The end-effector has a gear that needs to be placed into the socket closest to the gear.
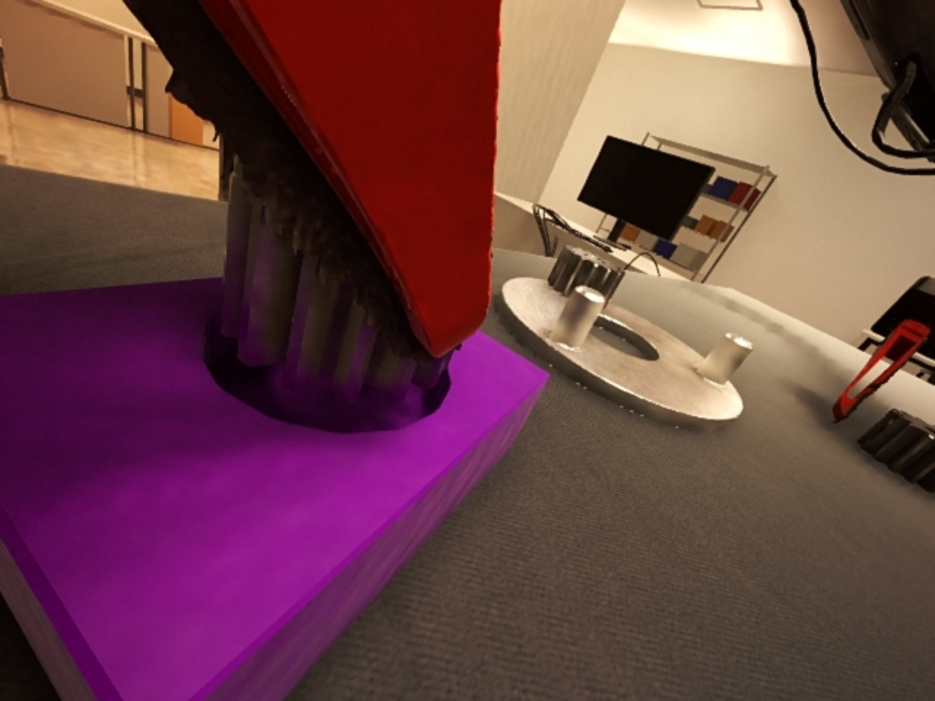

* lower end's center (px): (345, 334)
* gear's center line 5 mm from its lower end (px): (351, 312)
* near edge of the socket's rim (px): (320, 431)
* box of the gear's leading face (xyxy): [221, 283, 445, 404]
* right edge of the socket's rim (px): (450, 373)
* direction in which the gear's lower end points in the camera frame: [-0.35, 0.82, 0.45]
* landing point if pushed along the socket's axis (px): (343, 344)
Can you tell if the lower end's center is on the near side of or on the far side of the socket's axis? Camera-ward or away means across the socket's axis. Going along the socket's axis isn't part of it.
far side
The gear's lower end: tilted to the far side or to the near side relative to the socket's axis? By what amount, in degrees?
0 deg
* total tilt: 0 deg
